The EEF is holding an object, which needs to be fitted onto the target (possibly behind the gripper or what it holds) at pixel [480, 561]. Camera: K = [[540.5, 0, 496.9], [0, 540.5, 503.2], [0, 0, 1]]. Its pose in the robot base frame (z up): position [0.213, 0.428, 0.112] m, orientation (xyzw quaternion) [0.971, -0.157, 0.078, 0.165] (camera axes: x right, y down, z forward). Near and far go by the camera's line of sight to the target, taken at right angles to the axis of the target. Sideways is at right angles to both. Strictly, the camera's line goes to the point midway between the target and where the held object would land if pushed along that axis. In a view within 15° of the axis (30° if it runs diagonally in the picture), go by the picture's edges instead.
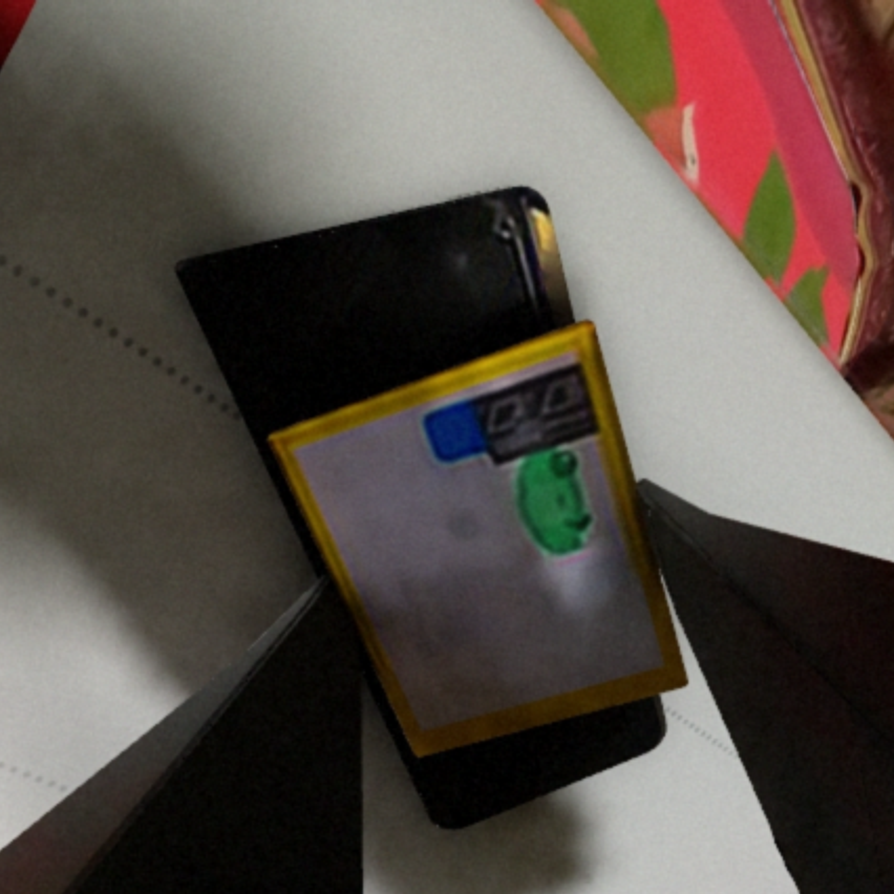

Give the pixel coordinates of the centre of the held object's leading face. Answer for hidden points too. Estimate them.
x=492, y=560
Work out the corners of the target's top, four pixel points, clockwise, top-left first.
x=168, y=266, x=541, y=158, x=673, y=745, x=437, y=842
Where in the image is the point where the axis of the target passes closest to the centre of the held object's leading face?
x=490, y=584
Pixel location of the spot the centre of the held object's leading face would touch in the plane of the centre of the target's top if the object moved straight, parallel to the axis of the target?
x=482, y=539
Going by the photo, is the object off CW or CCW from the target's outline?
It's off 2° CCW.
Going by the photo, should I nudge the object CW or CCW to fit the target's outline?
Nudge it 2° CW.
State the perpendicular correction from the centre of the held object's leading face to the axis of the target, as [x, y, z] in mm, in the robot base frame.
[-2.0, -5.1, 0.0]
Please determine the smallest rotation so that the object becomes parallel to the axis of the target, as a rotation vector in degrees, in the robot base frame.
[4, 13, 0]
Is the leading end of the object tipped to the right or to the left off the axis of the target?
Right
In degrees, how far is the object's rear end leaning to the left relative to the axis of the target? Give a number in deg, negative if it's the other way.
13
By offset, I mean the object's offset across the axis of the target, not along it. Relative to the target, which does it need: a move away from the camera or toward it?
away
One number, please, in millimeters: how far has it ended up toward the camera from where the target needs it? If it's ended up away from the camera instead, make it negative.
+5 mm
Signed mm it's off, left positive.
-3 mm
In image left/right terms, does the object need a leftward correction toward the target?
Yes
